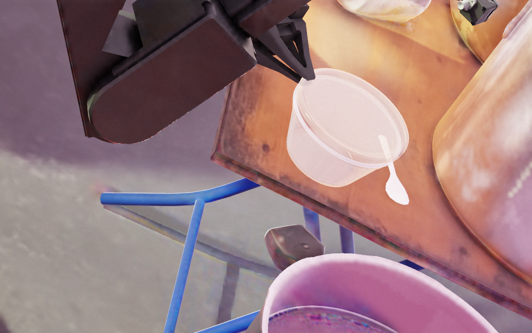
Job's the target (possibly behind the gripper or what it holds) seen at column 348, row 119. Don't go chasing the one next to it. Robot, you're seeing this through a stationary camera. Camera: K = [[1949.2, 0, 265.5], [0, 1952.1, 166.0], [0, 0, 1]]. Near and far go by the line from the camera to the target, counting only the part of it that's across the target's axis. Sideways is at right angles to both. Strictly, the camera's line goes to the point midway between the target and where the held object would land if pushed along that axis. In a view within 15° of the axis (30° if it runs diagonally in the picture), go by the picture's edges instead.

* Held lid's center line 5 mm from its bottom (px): (353, 114)
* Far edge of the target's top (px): (368, 92)
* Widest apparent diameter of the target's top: 124 px
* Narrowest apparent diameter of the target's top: 68 px
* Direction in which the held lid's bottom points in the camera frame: [-0.46, 0.67, 0.58]
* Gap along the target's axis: 3.3 mm
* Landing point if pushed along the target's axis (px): (349, 119)
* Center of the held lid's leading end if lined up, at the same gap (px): (349, 117)
